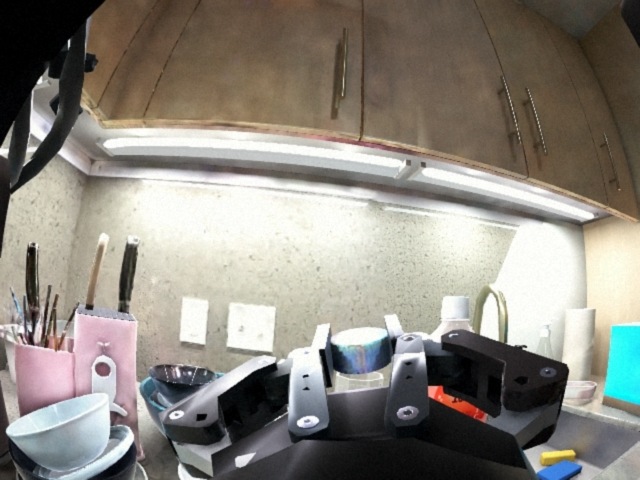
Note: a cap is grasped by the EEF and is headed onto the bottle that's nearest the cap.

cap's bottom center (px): [361, 362]
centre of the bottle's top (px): [359, 374]
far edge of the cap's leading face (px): [361, 351]
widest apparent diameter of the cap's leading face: 61 px
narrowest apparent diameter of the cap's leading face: 22 px
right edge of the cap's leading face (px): [392, 358]
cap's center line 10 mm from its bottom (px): [359, 345]
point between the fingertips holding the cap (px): [359, 335]
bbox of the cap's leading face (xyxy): [331, 351, 391, 374]
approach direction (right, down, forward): [-0.08, 0.98, -0.20]
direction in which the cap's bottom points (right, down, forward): [0.14, 0.99, -0.04]
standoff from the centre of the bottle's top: 8.2 mm
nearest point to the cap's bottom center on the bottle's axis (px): [361, 360]
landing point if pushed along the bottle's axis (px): [360, 376]
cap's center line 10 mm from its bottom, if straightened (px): [363, 344]

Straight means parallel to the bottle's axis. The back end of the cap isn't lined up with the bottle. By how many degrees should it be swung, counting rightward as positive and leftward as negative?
+11°

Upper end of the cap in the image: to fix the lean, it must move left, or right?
right

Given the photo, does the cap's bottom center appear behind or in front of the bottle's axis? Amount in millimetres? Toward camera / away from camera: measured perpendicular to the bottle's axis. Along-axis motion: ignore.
Unclear from this view: somewhere between 7.0 mm in front and 4.0 mm behind. I'd look again from closer, or from another side.

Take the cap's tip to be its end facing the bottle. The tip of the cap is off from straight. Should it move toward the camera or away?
toward

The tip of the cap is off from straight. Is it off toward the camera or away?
away
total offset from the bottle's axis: 3.4 mm
